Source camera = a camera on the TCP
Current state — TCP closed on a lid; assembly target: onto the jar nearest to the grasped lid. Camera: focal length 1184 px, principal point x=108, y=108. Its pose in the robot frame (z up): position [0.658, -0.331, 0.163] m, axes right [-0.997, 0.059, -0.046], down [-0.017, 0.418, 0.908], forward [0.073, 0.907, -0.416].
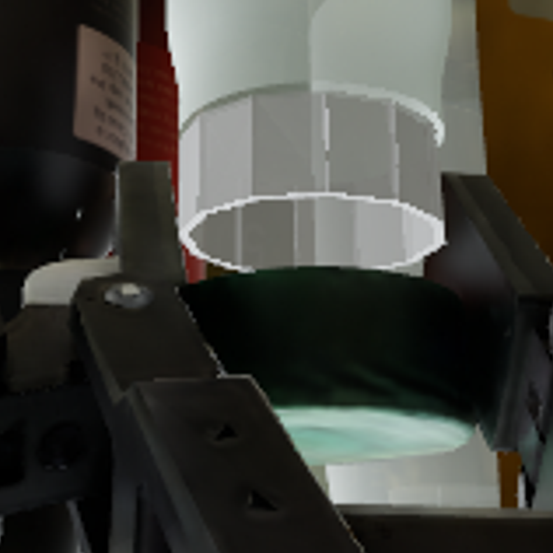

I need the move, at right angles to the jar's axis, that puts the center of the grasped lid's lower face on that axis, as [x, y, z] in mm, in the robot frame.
[-0.4, -3.3, 0.0]
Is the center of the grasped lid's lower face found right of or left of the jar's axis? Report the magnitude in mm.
Left, 0.8 mm
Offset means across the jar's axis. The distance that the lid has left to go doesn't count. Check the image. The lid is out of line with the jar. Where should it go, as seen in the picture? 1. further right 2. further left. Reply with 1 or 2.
1
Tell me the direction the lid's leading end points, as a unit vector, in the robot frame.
[0.03, 0.02, -1.00]
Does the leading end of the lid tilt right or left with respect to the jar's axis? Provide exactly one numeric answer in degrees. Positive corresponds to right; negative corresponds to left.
-1.7
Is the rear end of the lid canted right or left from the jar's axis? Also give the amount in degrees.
Right, 1.7°
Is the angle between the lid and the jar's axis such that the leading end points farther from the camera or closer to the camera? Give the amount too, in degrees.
Farther, 0.9°
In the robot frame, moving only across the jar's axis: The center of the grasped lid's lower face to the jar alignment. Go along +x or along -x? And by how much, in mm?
-x, 0.4 mm
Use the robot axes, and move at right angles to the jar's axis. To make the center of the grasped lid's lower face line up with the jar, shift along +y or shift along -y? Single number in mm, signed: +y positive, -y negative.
-3.3
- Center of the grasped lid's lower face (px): x=307, y=311
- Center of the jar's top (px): x=311, y=238
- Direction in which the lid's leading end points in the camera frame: [0.02, -0.90, 0.43]
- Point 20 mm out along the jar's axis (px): x=314, y=385
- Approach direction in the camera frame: [0.05, -0.91, 0.42]
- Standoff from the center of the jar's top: 9.2 mm
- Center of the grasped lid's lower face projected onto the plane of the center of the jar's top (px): x=305, y=246
